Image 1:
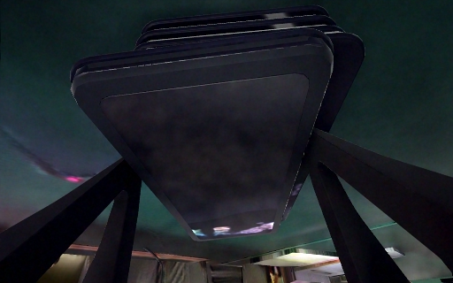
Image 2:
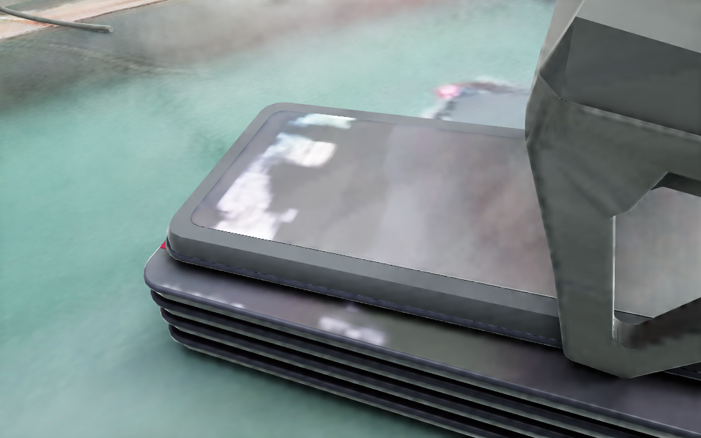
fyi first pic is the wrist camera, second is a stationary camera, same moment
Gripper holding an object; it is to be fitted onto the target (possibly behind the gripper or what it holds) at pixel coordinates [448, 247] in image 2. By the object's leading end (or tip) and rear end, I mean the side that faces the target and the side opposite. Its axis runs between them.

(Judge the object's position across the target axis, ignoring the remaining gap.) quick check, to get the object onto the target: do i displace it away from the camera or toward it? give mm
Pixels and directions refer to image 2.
toward the camera, 9.5 mm

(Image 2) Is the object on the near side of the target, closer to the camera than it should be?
No

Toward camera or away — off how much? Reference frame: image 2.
9.5 mm away from the camera.

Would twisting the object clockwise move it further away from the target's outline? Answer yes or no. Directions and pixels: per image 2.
No

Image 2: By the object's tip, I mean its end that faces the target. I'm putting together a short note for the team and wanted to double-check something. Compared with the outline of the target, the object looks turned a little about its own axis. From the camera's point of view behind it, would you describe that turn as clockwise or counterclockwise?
Counterclockwise

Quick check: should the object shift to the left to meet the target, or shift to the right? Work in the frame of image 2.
It should shift to the left.

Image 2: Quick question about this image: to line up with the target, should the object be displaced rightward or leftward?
It should be displaced leftward.

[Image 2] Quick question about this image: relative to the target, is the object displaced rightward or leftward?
It's displaced rightward.
